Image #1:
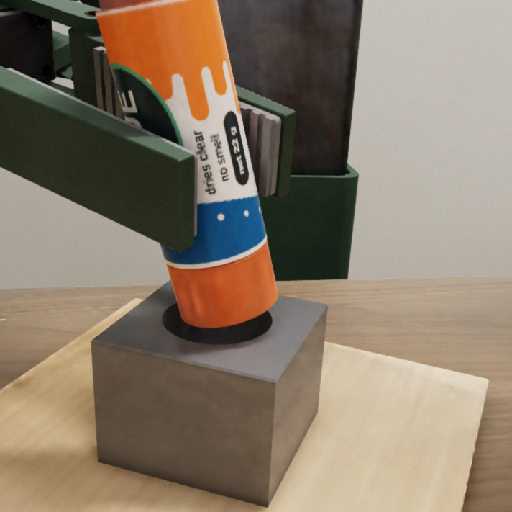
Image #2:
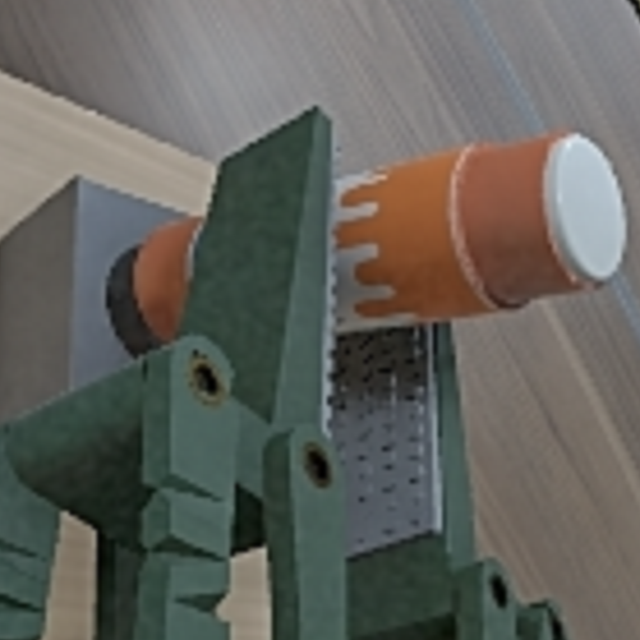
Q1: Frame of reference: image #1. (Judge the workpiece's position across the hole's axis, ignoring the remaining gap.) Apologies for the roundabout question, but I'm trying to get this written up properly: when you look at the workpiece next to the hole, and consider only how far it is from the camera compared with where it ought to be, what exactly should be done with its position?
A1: Move it farther from the camera
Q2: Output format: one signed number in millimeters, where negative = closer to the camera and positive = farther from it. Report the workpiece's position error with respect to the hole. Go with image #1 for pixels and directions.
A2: -2.3
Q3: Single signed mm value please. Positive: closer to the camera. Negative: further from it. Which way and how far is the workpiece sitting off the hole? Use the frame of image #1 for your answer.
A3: 2.3
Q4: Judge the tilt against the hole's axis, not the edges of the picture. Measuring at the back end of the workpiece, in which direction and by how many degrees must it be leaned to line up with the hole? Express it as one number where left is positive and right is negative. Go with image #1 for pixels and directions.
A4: -14°
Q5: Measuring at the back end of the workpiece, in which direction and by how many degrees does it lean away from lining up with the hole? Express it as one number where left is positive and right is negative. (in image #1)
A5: +14°
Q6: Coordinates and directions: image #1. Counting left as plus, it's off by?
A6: -3.3 mm
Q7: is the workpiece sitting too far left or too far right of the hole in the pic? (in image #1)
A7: too far right
